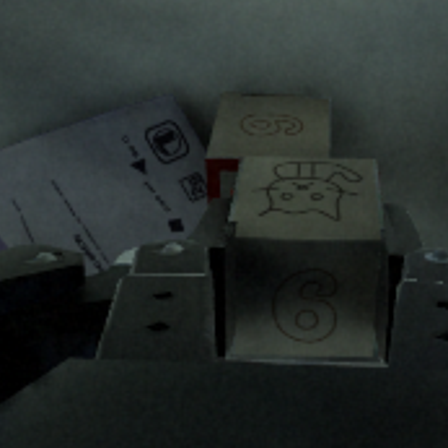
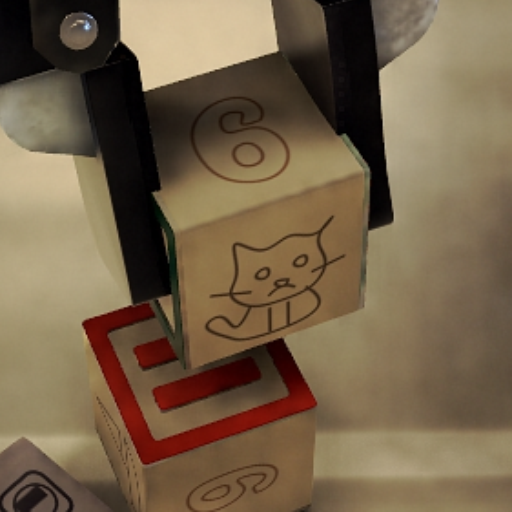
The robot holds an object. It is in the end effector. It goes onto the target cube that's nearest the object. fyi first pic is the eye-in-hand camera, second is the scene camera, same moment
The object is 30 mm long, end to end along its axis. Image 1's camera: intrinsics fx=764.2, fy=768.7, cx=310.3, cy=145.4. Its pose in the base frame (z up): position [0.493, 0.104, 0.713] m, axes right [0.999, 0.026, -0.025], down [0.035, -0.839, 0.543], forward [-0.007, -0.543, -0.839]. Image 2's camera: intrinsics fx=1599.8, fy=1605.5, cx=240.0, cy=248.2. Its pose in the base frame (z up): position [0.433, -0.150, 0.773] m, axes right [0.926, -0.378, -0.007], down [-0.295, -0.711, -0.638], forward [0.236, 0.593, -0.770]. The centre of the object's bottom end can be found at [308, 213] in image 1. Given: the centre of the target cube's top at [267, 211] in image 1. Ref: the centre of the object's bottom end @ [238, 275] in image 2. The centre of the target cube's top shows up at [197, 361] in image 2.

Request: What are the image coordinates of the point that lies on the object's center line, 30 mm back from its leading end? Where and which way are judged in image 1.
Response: [304, 301]

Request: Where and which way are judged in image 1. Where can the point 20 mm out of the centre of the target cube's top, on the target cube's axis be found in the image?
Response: [260, 267]

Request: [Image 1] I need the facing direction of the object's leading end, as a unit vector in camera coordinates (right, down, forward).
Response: [0.02, -0.49, 0.87]

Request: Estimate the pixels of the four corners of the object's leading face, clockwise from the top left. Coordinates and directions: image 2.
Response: [117, 242], [285, 187], [365, 310], [185, 373]

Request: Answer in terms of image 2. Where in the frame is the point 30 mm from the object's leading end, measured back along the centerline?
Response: [232, 135]

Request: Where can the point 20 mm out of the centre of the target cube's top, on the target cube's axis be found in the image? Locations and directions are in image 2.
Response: [193, 282]

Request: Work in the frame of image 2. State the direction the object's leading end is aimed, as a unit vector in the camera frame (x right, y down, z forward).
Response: [0.03, 0.68, 0.73]

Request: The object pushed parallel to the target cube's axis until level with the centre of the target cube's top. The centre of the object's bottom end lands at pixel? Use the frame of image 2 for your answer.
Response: [238, 310]

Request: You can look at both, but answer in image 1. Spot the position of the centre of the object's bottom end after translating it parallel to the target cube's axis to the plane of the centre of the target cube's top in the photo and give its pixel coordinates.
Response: [309, 190]

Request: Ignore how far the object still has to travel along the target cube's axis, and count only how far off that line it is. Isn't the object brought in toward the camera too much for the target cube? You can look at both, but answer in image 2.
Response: No

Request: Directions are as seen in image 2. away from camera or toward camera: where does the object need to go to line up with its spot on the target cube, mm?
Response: toward camera, 10 mm

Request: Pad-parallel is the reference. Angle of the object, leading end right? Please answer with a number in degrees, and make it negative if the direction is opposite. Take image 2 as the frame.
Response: 0

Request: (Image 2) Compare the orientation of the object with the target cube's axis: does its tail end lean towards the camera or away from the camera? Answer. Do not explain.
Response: Away
